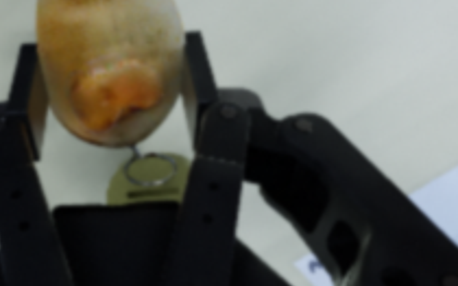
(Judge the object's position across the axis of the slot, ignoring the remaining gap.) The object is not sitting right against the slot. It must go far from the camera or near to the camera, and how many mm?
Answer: Far from the camera, by 2 mm.
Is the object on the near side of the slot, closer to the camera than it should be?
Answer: Yes
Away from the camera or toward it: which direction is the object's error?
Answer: Toward the camera.
